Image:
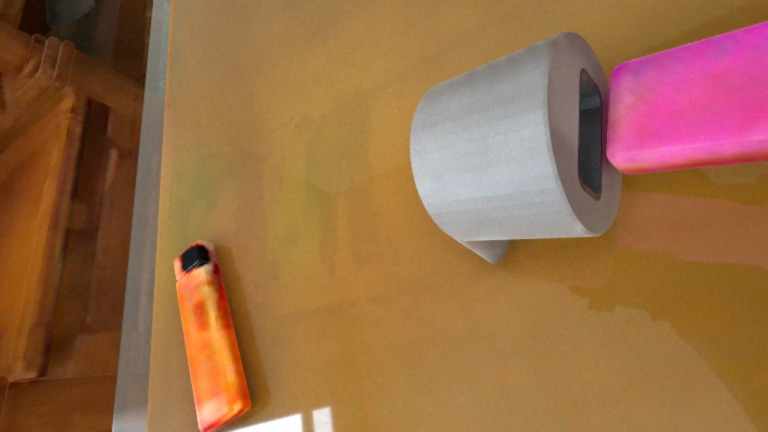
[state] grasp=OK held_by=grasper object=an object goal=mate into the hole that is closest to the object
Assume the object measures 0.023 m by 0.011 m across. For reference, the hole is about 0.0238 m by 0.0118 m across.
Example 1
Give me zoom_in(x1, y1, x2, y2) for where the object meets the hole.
zoom_in(438, 0, 768, 330)
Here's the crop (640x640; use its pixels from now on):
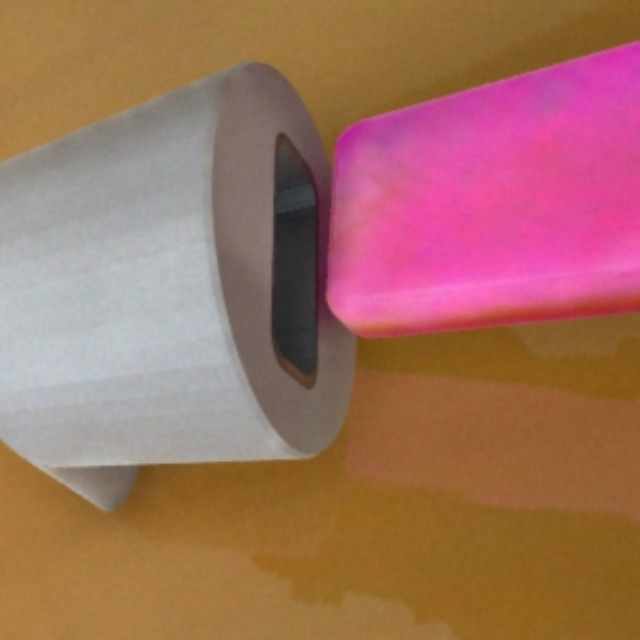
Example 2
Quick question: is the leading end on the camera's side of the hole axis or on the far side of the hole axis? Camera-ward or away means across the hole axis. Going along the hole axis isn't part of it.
Far side
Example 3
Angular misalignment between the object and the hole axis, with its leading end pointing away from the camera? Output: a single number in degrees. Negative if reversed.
1
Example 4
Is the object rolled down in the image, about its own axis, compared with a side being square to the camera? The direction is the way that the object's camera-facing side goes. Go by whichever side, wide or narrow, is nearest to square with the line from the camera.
No
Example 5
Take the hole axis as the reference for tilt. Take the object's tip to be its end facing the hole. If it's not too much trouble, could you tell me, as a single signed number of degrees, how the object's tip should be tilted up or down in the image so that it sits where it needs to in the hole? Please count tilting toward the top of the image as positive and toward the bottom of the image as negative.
-2°
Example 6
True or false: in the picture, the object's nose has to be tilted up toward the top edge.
False
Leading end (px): (339, 235)
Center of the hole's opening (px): (296, 260)
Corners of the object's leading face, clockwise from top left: (329, 123), (357, 167), (348, 343), (318, 312)
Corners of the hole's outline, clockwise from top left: (277, 134), (316, 186), (315, 384), (273, 348)
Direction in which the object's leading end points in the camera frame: [-0.68, 0.03, 0.73]
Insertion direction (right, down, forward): [-0.68, 0.08, 0.72]
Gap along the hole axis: 0.19 cm
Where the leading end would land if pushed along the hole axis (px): (320, 239)
